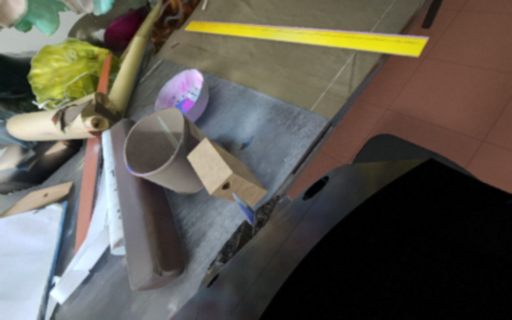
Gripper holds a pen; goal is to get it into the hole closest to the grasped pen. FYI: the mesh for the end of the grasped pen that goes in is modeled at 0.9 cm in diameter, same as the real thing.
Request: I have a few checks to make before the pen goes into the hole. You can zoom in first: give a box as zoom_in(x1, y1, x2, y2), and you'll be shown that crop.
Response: zoom_in(190, 130, 290, 230)
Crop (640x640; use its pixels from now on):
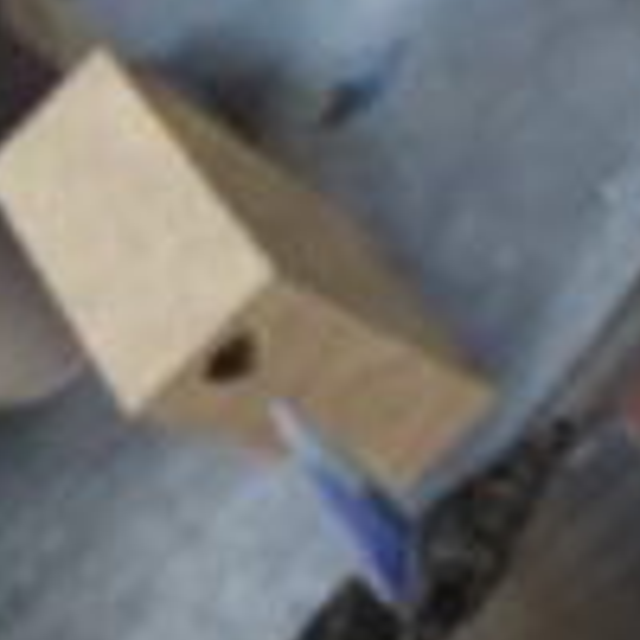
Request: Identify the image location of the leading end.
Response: (270, 398)
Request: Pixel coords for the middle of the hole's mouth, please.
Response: (238, 356)
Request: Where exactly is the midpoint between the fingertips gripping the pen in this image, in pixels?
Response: (454, 624)
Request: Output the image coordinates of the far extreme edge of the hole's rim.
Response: (248, 371)
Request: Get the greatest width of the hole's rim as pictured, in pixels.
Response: 74 px
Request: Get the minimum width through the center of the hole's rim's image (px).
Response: 38 px
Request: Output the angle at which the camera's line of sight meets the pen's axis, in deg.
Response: 68°
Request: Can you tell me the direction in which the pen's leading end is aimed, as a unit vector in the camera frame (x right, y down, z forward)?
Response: [-0.64, -0.64, 0.42]
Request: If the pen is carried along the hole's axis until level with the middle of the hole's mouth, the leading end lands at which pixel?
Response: (246, 363)
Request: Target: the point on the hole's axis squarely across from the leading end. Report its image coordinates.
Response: (262, 391)
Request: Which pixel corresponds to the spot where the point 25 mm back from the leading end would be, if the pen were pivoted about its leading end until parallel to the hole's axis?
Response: (369, 538)
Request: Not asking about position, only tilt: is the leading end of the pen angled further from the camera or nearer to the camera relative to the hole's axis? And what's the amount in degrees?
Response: Nearer, 6°
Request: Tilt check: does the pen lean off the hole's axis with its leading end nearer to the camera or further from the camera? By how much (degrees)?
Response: Nearer, 6°
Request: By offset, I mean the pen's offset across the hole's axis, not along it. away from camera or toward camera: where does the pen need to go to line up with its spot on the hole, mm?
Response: toward camera, 3.0 mm
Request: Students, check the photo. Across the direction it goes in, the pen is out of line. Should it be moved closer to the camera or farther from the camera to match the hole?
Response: Closer
